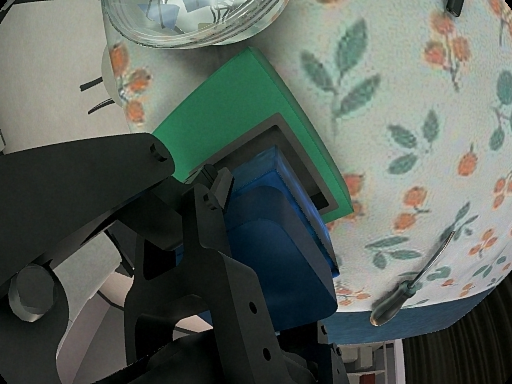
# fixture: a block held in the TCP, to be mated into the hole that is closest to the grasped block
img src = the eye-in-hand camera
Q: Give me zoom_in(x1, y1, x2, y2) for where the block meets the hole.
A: zoom_in(140, 60, 370, 290)
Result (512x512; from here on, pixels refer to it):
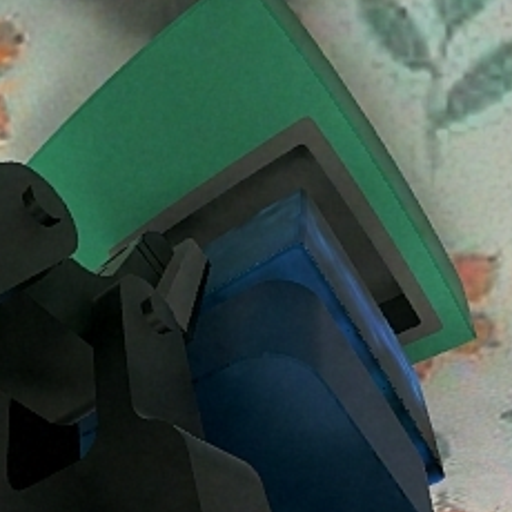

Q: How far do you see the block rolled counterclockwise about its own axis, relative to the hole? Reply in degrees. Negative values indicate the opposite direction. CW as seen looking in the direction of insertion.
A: -2

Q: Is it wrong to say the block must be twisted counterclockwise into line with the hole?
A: No

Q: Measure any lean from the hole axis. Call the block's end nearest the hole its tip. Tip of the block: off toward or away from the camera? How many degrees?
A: Away, 11°

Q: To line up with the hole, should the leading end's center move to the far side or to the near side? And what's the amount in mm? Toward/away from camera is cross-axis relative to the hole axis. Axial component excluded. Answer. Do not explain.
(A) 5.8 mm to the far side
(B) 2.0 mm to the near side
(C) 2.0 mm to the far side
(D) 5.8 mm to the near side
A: D

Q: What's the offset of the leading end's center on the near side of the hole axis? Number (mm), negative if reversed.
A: -5.8
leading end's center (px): [264, 344]
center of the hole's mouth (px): [273, 289]
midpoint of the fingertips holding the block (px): [251, 392]
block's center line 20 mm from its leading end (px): [257, 390]
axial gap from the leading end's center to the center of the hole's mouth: 16.9 mm
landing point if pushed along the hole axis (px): [274, 306]
